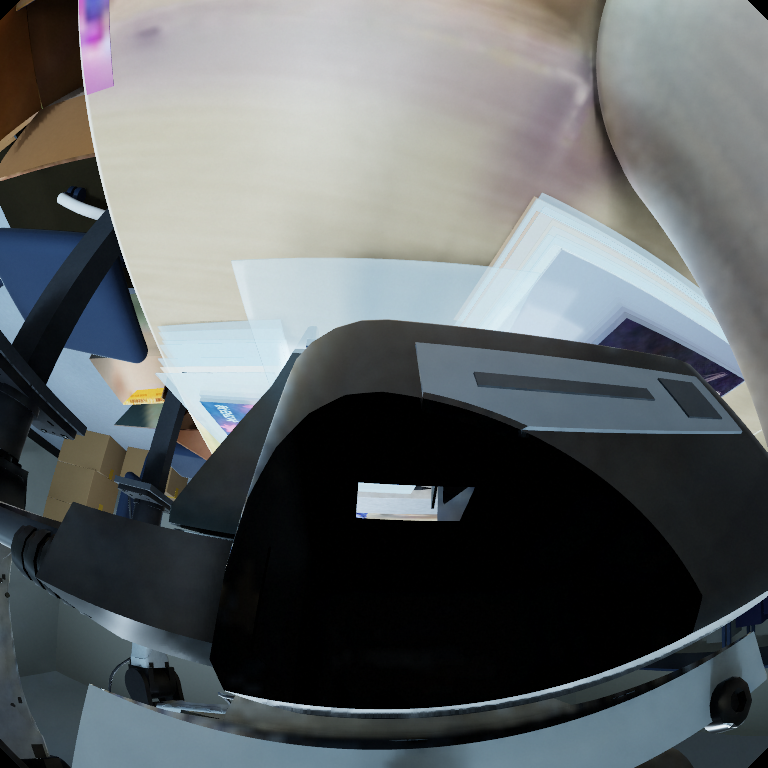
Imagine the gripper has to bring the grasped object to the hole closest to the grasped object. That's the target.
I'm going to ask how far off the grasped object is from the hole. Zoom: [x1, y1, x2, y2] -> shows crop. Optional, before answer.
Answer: [130, 210, 500, 580]
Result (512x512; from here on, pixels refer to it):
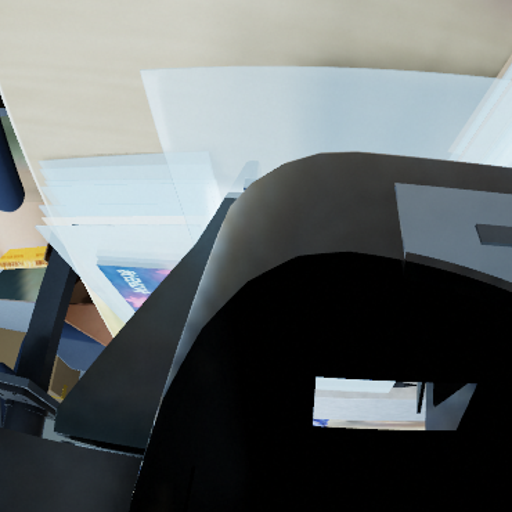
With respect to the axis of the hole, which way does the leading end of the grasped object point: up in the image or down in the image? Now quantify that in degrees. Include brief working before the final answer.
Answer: Leading end at [317, 389]
50 mm back along its center line: [321, 359]
If it were straight, that would be at [313, 359]
The difference has a component of 0.8 px up in the image
At about 2.18 px/mm, that's 0.8 / 2.18 = 0.4 mm
Its rear end leans asin(0.4 / 50) = 0° that way
So: 0 degrees
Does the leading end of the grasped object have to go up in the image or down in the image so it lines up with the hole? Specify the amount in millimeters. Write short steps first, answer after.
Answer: Leading end at [317, 389], hole at [353, 384]
Gap along the axis ≈ 29.2 mm
Pushed straight in, it lands at [319, 402]
Its miss has a component of 18.5 px down in the image
Scale that way ≈ 1.65 px/mm
Offset = 18.5 / 1.65 = 11.2 mm
So: up, 11.2 mm
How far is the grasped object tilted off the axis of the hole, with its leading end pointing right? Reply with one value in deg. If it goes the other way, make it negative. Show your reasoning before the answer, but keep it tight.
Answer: Leading end at [317, 389]
50 mm back along its center line: [321, 359]
If it were straight, that would be at [313, 359]
The difference has a component of 8.0 px right
At about 2.32 px/mm, that's 8.0 / 2.32 = 3.4 mm
Its rear end leans asin(3.4 / 50) = 4° that way, so its leading end points left
So: -4
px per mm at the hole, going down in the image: 1.6
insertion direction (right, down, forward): [-0.02, 0.53, 0.85]
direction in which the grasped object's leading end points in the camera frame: [-0.09, 0.53, 0.84]
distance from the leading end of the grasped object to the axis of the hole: 22.4 mm
